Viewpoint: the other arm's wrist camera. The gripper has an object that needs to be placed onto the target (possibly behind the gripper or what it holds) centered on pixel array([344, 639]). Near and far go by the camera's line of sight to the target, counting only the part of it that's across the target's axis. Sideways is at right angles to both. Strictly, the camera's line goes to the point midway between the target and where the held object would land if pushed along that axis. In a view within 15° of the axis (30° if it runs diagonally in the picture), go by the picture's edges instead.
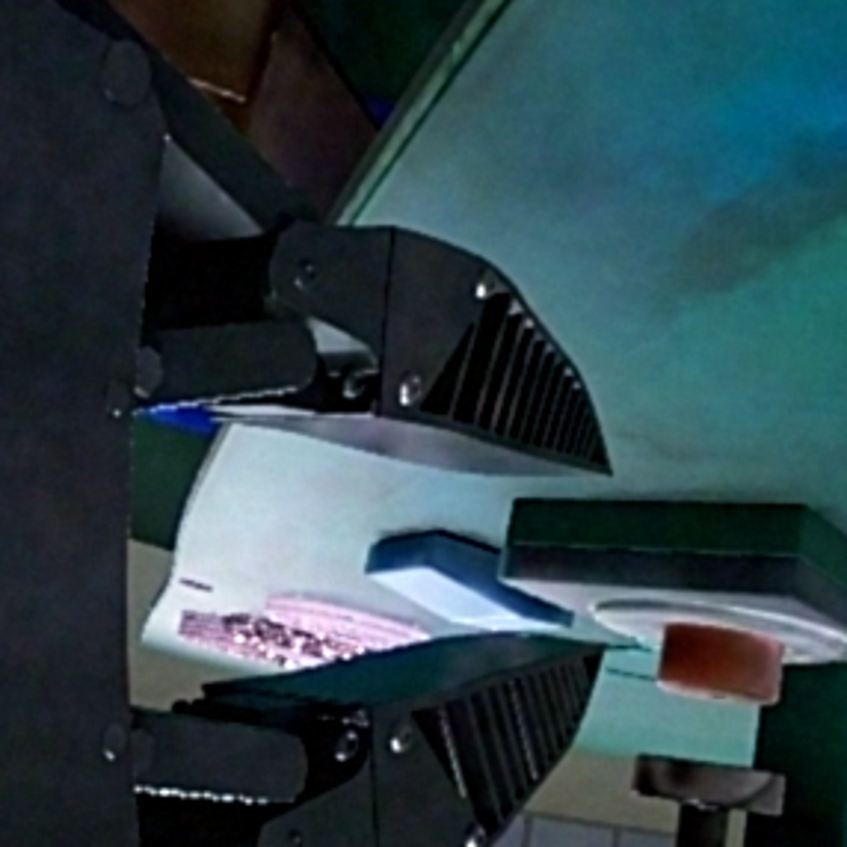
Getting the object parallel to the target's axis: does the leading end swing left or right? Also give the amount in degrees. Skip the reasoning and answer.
Left, 3°

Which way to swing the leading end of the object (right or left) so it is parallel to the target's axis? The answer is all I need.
Left

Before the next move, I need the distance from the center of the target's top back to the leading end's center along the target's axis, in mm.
19.0 mm

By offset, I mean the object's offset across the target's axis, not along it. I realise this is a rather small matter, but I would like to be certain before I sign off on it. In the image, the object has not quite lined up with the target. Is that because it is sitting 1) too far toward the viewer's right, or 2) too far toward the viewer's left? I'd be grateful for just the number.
1

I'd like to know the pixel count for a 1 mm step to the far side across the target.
0.1

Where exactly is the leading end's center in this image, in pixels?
(352, 664)

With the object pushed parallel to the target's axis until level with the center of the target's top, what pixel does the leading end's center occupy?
(356, 640)
